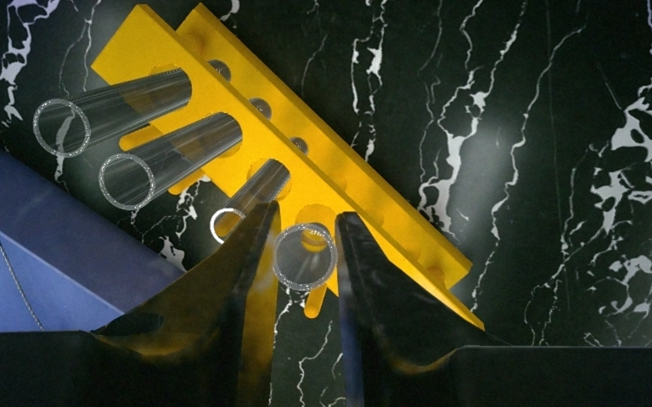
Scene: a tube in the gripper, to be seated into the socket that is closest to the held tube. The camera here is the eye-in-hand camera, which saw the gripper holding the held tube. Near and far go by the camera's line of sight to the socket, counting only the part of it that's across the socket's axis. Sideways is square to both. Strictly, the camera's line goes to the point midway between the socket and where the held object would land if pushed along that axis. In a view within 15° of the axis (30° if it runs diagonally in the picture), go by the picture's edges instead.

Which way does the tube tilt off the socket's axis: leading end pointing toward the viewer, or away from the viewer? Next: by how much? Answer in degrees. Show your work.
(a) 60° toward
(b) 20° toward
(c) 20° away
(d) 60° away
If it were straight, the tube would be seen about 22° from end-on
It's seen about 2° from end-on
Its tail end leans 22 - 2 = 20° toward the viewer, so its leading end points away from the viewer
=> c
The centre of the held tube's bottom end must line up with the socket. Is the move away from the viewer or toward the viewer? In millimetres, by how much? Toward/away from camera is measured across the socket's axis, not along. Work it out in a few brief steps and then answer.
Leading end at (315,237), socket at (316,225)
Gap along the axis ≈ 3.5 mm
Pushed straight in, it lands at (316,235)
Its miss has a component of 9.4 px away from the viewer
Scale that way ≈ 1.89 px/mm
Offset = 9.4 / 1.89 = 5.0 mm
=> Toward, 5.0 mm
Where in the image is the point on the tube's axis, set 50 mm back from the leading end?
(312,241)
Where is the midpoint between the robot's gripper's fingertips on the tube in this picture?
(306,203)
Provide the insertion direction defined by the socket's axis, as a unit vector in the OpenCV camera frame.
[0.13, -0.30, 0.95]
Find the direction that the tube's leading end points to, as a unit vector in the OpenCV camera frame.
[0.00, 0.03, 1.00]
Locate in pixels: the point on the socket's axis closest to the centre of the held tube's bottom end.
(315,227)
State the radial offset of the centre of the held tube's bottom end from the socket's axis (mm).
5.2 mm
